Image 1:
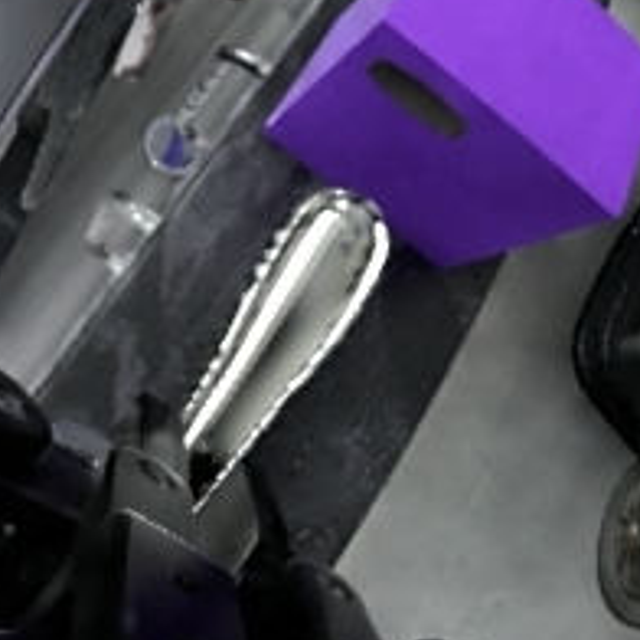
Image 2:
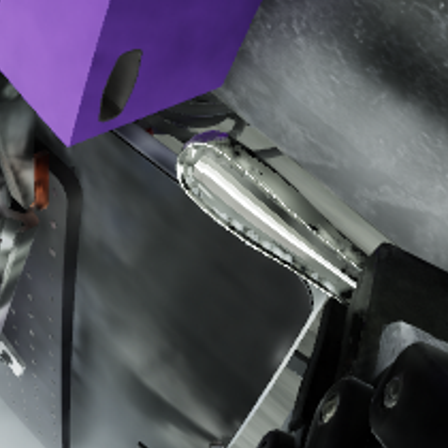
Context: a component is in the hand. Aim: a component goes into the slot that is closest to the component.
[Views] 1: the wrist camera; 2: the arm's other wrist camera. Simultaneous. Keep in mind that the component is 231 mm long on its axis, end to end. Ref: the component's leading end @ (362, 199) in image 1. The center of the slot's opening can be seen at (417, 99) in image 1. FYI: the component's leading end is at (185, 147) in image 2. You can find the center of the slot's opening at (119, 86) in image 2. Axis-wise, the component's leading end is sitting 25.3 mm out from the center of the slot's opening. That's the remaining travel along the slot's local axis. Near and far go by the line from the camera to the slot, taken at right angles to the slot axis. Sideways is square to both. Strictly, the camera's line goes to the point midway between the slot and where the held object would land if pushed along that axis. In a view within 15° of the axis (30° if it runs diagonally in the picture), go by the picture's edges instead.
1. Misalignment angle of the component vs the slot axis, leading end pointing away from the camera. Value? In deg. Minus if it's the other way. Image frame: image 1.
-4
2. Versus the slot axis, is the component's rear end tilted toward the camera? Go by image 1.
No
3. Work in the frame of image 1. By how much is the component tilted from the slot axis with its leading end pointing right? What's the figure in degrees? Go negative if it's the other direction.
2
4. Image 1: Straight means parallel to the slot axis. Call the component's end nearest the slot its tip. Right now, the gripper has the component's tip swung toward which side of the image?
Right
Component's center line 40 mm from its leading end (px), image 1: (240, 386)
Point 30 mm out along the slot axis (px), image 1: (348, 220)
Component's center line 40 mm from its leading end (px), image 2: (316, 251)
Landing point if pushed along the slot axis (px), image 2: (119, 86)
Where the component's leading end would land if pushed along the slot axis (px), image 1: (419, 99)
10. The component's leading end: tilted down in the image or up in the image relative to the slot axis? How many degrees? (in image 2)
Down, 3 degrees
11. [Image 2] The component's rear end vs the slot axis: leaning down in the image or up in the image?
Up
